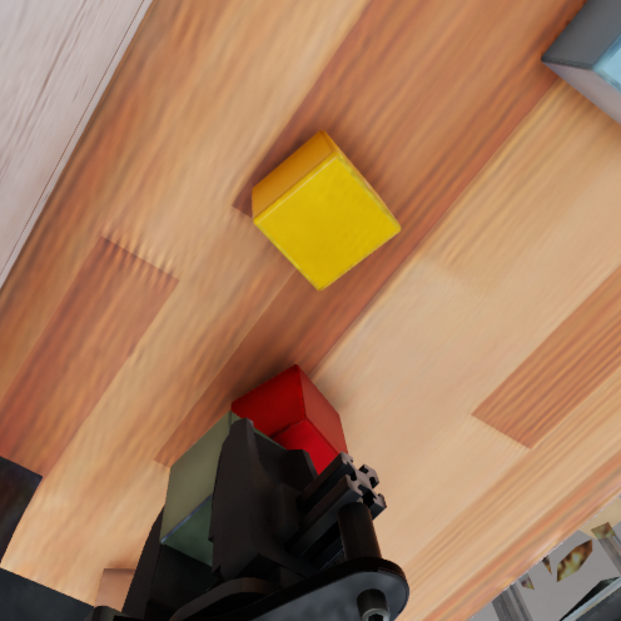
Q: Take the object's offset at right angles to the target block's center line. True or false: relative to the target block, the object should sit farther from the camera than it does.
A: True
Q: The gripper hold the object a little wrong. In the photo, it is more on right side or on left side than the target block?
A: Left side
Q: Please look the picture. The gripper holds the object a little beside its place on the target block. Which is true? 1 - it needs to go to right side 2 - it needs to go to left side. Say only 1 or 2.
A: 1
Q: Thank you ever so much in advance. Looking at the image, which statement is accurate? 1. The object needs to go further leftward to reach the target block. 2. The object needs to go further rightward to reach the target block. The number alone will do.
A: 2
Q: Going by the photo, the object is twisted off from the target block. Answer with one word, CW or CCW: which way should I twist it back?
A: CW
